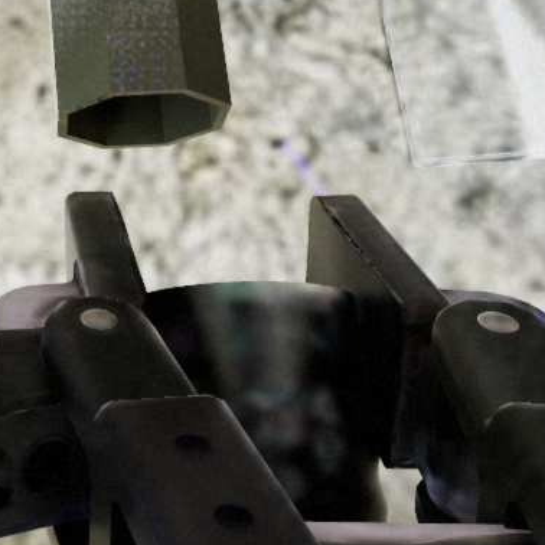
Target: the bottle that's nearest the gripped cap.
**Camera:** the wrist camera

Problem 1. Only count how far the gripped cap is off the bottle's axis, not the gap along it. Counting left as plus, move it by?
9.6 mm
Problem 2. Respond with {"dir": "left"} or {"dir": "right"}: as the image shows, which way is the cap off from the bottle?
{"dir": "right"}
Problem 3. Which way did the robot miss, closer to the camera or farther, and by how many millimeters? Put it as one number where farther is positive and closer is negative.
+5.8 mm
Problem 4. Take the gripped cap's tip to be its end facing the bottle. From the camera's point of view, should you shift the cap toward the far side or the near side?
The near side
